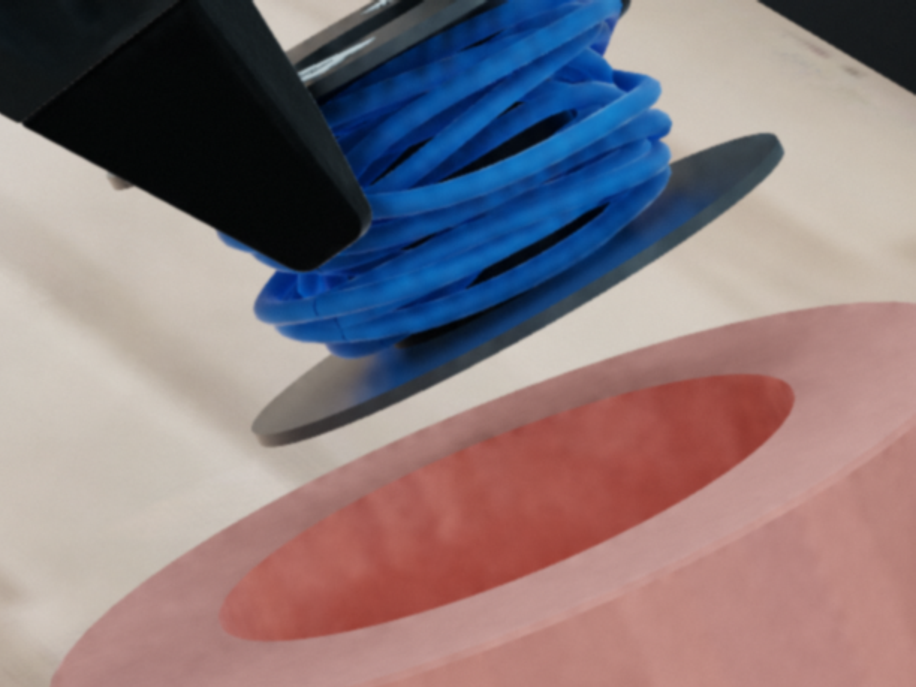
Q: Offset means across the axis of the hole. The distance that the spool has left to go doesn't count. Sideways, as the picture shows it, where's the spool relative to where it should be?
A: Too far right
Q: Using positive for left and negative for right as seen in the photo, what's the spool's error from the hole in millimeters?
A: -10.9 mm
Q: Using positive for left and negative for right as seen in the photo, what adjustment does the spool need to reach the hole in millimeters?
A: +10.9 mm
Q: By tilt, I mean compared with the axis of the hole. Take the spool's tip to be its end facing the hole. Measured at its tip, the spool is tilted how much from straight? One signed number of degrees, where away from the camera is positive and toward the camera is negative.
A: -4°
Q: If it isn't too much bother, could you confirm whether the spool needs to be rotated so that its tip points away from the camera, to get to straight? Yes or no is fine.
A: Yes
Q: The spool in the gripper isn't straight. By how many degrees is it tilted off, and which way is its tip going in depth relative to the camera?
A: 4°, tip toward the camera
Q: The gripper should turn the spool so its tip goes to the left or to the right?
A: So the tip goes to the left.
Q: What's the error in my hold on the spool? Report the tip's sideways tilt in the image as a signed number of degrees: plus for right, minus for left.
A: 7°
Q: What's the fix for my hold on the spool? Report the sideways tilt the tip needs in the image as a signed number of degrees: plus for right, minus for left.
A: -7°
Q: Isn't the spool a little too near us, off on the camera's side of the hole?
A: No
